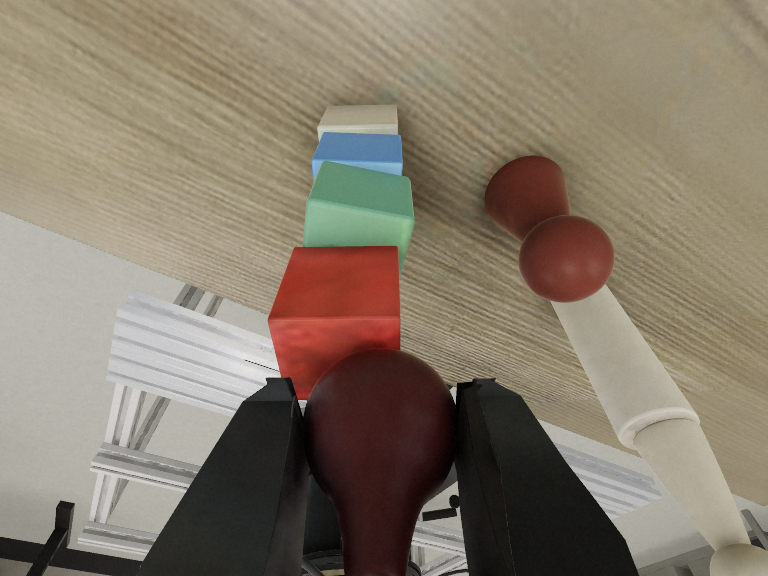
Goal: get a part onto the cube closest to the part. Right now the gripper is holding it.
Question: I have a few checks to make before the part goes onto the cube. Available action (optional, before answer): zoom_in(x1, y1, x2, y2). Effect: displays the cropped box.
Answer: zoom_in(180, 206, 550, 576)
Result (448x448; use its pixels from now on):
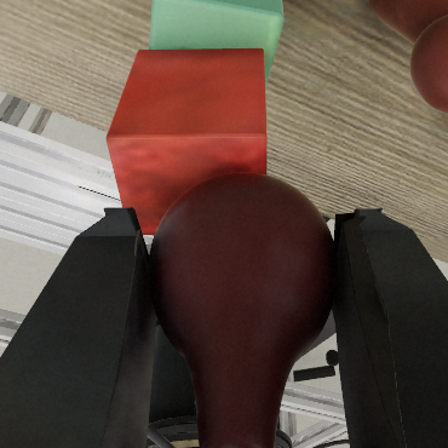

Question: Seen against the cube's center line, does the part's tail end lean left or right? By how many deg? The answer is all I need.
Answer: Left, 1 deg

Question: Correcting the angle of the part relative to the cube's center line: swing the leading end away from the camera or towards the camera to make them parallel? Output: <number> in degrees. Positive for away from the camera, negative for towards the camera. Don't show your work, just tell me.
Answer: -12

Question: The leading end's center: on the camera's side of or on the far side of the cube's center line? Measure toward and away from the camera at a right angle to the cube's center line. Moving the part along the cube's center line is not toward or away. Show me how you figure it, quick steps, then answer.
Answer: Leading end at (244, 230), cube at (192, 193)
Gap along the axis ≈ 4.6 mm
Pushed straight on, it lands at (244, 211)
Its miss has a component of 14.8 px away from the camera
Scale that way ≈ 3.27 px/mm
Offset = 14.8 / 3.27 = 4.5 mm
Answer: Far side
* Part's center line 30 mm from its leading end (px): (238, 382)
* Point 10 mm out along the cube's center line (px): (187, 236)
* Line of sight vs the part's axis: 42 deg
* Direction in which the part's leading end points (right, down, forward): [0.02, -0.45, 0.89]
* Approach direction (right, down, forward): [0.01, -0.62, 0.78]
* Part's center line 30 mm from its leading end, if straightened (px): (240, 404)
